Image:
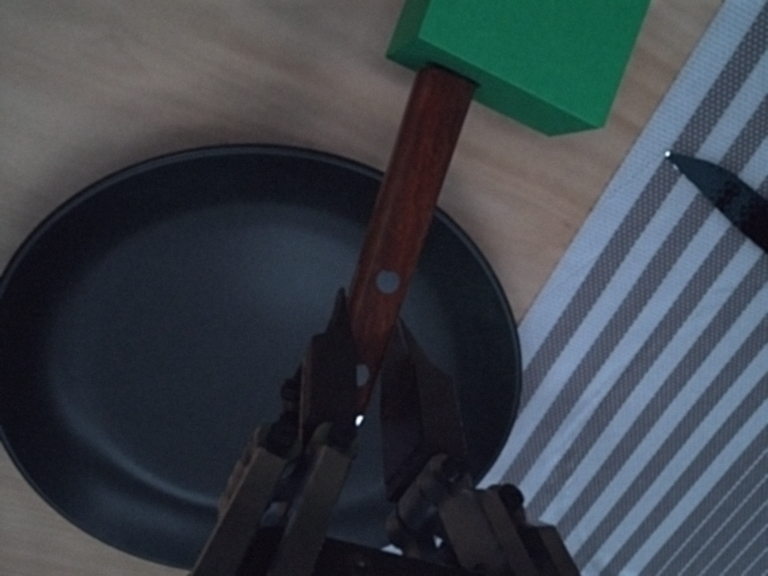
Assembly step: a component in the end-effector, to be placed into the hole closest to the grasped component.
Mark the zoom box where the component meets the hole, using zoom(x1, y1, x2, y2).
zoom(300, 20, 560, 280)
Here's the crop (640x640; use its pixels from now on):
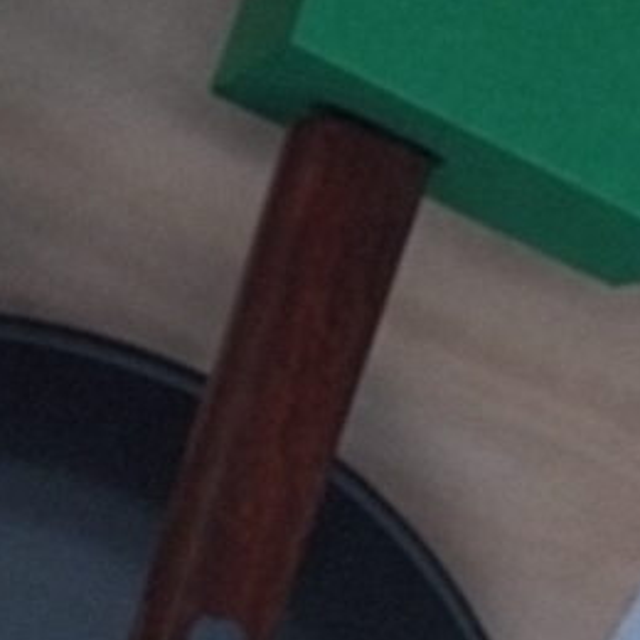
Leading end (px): (358, 140)
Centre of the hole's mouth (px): (368, 137)
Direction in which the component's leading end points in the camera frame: [0.30, -0.95, 0.09]
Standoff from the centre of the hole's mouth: 1.3 mm
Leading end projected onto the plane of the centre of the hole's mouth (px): (362, 129)
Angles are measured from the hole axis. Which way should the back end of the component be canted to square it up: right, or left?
It should be canted left.
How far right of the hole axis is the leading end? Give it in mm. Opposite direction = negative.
-1.0
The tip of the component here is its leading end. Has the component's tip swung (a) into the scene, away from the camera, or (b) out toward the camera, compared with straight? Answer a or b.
a
